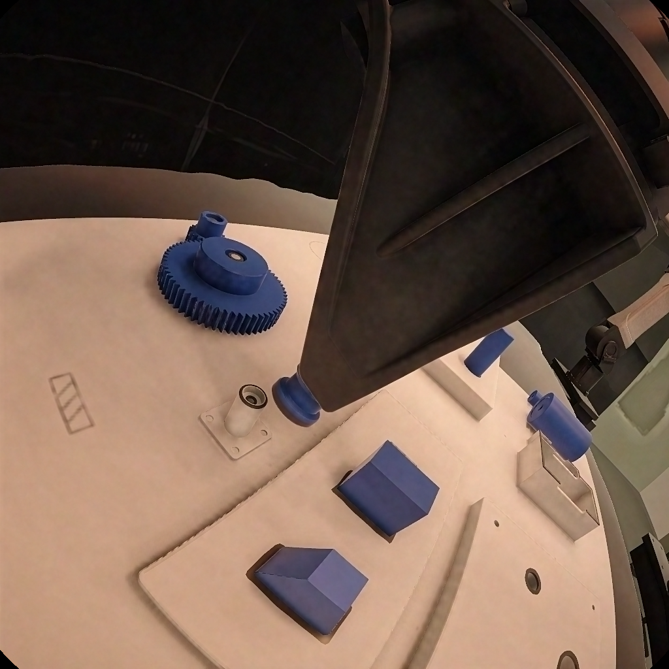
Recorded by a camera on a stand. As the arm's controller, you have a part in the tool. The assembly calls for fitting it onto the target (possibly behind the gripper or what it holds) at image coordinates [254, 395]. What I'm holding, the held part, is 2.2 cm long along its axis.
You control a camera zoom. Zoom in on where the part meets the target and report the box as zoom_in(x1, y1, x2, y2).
zoom_in(210, 330, 380, 500)
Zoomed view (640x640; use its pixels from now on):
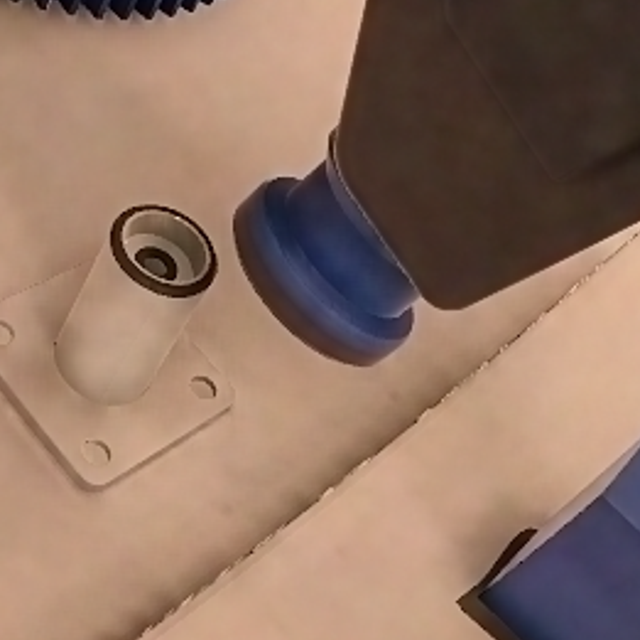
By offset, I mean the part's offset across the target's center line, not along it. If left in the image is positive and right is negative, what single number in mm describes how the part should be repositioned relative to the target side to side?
+9.9 mm
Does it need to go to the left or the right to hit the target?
left
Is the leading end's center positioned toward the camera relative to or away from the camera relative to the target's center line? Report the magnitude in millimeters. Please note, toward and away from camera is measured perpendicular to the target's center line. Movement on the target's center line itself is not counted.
toward, 0.9 mm
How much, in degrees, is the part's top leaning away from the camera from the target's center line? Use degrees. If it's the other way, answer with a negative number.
15
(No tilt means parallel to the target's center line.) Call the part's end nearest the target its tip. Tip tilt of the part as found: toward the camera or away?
As found, the tip is tilted 15° toward the camera.
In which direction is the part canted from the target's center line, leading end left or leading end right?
left
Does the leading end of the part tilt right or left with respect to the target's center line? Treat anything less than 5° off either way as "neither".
left
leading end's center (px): [308, 285]
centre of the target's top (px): [166, 246]
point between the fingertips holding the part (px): [401, 194]
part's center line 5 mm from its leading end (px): [358, 241]
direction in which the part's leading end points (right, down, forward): [-0.72, 0.67, 0.19]
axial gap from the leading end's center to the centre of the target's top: 5.2 mm
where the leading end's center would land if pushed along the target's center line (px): [278, 328]
